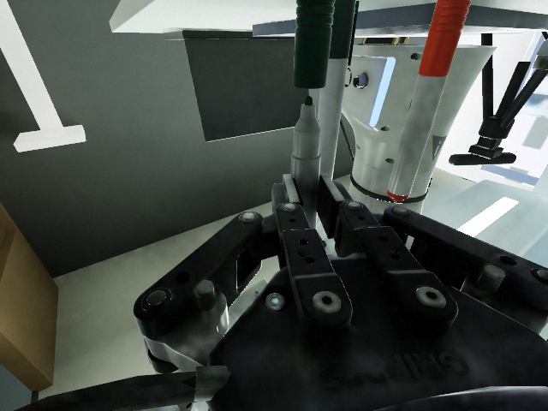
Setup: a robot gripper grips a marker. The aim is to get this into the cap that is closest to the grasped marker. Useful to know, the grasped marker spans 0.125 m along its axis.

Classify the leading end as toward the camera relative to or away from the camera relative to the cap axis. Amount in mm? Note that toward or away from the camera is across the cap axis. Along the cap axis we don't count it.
Unclear from this view: somewhere between 12 mm toward and 2 mm away. I'd look again from closer, or from another side.
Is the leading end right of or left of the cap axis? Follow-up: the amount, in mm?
0 mm
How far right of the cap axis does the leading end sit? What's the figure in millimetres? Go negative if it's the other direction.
0
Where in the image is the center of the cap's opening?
(309, 86)
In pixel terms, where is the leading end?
(308, 96)
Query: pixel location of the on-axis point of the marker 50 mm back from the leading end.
(304, 186)
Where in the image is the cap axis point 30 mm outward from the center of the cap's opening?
(305, 145)
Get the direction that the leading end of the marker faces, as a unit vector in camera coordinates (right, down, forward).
[-0.02, -0.84, -0.53]
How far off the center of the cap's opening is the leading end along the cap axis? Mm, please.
4 mm
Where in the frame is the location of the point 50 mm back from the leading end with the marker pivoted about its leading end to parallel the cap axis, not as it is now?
(303, 186)
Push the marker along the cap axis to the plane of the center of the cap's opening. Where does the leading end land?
(309, 86)
